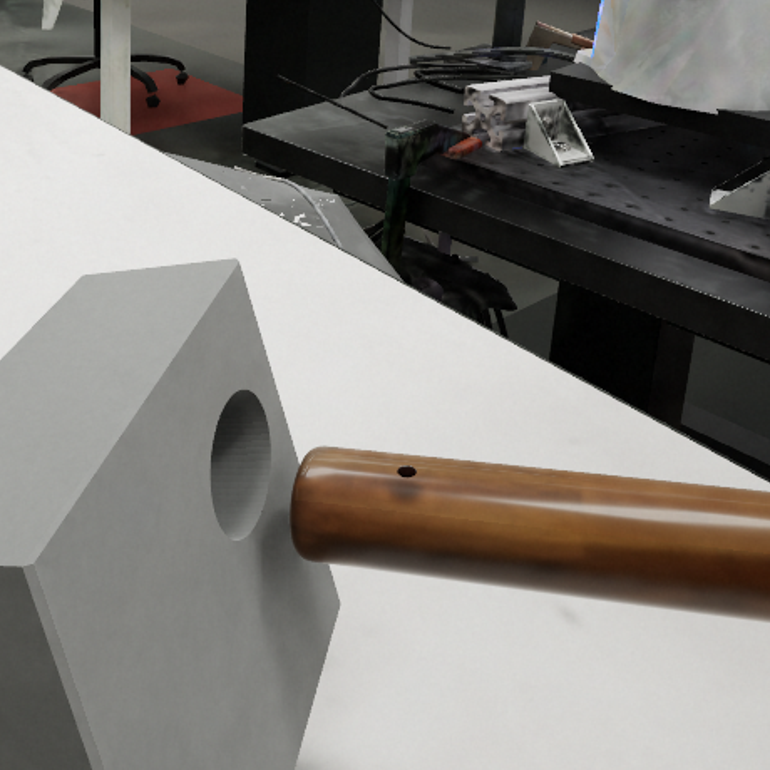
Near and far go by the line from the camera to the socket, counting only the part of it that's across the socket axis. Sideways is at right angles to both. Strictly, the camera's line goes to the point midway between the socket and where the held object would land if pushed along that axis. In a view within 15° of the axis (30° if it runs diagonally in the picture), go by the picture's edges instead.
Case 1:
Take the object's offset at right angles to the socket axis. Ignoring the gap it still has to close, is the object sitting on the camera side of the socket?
No

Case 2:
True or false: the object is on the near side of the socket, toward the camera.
False

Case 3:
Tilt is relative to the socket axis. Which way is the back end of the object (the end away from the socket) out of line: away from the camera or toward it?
Away from the camera

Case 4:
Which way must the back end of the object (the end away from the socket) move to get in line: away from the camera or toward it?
Toward it

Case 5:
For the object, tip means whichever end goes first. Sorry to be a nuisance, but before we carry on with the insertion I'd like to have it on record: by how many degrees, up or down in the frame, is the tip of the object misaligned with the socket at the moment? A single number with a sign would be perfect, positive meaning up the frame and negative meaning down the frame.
+6°

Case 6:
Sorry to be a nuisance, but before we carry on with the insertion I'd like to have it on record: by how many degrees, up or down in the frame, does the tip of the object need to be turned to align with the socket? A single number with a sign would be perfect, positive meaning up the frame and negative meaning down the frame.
-6°

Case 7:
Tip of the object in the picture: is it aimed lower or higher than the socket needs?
higher

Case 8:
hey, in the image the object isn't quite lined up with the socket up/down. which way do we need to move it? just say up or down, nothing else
up

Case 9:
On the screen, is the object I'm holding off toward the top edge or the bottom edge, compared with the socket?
bottom

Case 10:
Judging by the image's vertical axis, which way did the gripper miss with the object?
Down
